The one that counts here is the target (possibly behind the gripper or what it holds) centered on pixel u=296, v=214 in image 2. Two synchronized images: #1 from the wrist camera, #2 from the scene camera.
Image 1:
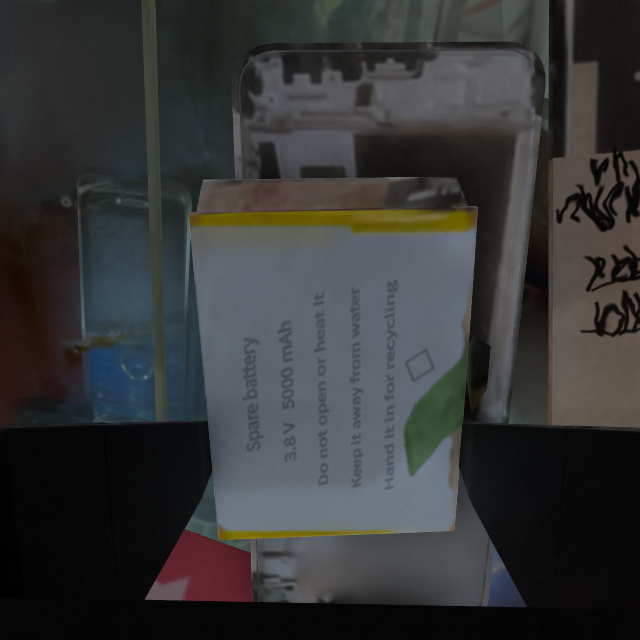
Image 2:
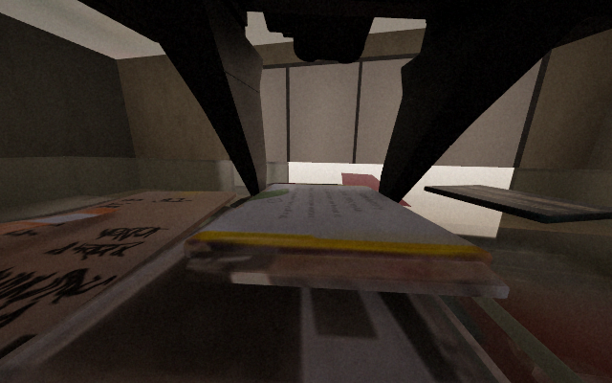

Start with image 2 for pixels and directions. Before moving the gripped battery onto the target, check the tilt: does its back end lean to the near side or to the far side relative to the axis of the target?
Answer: far side
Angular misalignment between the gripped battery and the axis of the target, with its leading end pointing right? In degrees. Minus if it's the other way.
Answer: 0
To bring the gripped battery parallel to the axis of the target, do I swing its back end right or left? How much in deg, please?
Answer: 0°
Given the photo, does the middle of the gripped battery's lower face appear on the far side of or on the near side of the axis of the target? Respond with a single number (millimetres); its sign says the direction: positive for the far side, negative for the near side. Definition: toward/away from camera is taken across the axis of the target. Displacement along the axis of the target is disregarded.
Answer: -4.6
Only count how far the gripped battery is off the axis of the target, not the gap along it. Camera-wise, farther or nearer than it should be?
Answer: Nearer
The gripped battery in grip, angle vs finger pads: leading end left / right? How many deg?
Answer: 3° right
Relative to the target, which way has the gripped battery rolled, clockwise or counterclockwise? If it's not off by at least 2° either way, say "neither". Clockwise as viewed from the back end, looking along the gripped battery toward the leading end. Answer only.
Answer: neither
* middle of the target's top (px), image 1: [379, 382]
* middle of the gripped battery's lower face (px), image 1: [334, 371]
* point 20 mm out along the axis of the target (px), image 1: [391, 419]
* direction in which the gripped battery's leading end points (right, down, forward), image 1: [-0.01, -0.32, 0.95]
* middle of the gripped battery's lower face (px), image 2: [322, 211]
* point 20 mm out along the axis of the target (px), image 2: [296, 168]
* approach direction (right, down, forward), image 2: [-0.01, 0.97, 0.23]
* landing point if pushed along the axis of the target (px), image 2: [322, 218]
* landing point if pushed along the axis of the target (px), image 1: [334, 366]
